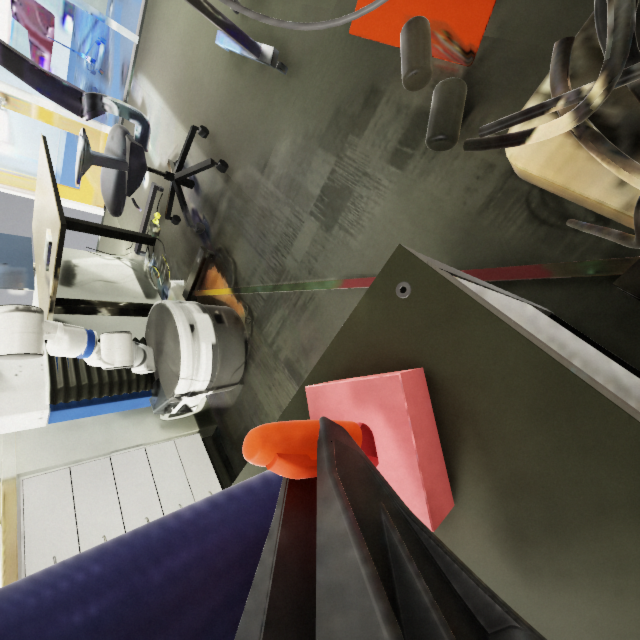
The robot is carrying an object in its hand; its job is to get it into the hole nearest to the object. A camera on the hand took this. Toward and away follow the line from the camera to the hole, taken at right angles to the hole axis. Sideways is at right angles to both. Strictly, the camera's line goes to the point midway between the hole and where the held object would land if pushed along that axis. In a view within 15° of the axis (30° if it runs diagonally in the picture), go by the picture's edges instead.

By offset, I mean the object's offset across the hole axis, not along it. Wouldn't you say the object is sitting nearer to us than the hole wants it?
Yes

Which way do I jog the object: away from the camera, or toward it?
away

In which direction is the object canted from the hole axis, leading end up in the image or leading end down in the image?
Down
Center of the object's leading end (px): [346, 445]
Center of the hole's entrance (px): [358, 446]
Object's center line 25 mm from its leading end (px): [305, 446]
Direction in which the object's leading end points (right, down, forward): [0.71, 0.27, 0.65]
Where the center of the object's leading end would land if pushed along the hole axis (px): [365, 436]
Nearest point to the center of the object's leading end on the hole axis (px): [339, 456]
